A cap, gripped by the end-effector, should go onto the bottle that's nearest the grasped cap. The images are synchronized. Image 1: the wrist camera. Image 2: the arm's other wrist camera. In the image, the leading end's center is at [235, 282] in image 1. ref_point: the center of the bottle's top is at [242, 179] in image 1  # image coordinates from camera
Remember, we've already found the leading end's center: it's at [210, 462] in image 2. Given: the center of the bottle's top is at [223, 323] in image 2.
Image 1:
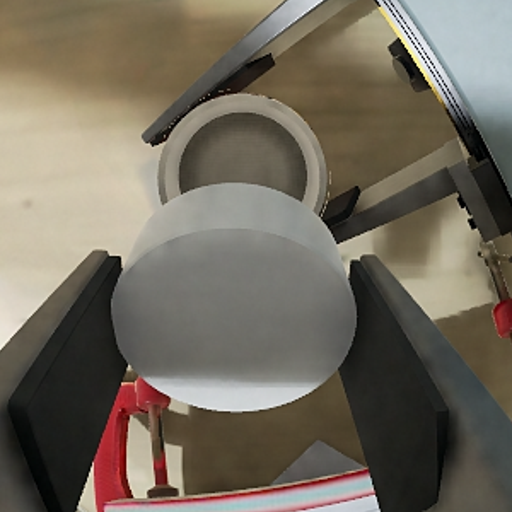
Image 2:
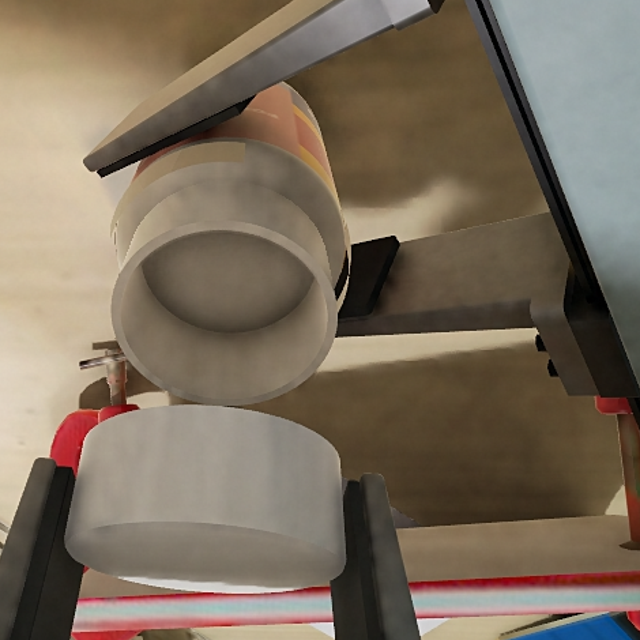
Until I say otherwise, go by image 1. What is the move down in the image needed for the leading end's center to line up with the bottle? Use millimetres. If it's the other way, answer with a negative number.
-24.6

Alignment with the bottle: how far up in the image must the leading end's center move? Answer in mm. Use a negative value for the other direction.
+24.6

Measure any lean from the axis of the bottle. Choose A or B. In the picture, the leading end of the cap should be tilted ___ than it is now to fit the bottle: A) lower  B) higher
A

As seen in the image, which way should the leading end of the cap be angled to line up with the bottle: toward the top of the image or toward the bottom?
bottom

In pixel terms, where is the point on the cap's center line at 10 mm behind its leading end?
[233, 308]

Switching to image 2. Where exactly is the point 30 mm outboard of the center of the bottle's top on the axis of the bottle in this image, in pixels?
[215, 430]

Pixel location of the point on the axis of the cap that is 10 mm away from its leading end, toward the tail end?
[207, 511]

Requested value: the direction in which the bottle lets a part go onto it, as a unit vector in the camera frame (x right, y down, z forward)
[0.06, -0.54, 0.84]

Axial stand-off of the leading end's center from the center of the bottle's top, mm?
15.1 mm

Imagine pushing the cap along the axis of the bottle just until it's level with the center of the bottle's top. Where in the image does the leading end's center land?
[214, 411]

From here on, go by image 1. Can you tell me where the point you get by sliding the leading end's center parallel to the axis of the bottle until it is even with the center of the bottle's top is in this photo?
[235, 268]
